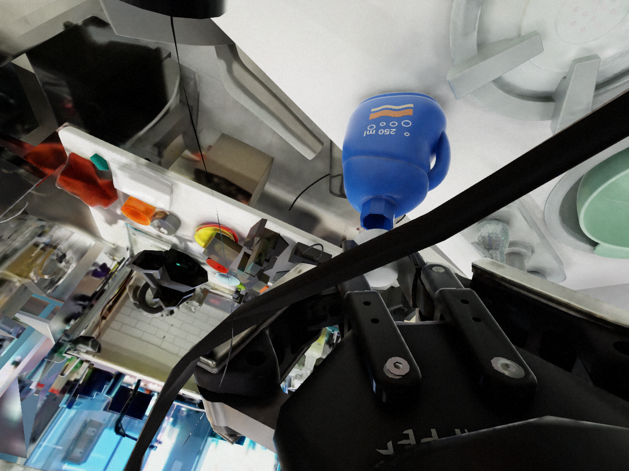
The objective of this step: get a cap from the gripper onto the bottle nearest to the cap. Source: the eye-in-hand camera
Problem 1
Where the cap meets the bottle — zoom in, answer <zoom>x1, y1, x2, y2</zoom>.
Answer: <zoom>330, 200, 440, 310</zoom>
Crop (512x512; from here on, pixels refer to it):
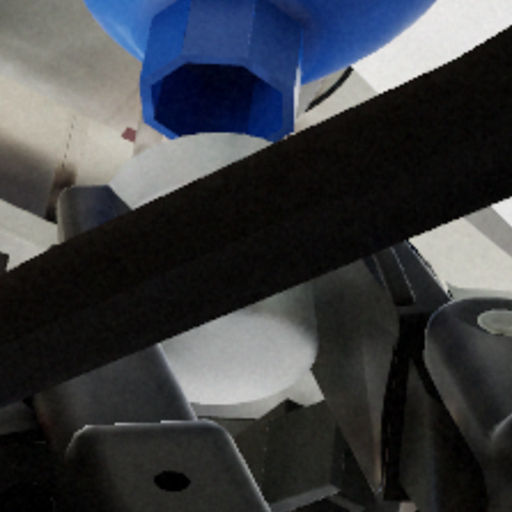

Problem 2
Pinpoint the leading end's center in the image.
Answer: [206, 198]

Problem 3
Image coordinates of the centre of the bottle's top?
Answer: [216, 107]

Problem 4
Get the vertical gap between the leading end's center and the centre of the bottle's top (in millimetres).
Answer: 11.2 mm

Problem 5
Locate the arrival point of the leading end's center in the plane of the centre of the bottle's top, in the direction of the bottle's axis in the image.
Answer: [217, 128]

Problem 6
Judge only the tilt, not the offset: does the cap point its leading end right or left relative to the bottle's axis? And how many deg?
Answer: Left, 14 deg

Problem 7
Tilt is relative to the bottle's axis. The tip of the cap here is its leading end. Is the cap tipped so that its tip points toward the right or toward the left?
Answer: Its tip points toward the left.

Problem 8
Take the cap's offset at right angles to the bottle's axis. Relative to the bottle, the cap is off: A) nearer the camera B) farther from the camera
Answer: B

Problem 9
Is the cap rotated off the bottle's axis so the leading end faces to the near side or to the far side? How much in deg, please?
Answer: Far side, 4 deg

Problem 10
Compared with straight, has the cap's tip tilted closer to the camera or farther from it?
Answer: Farther from the camera.
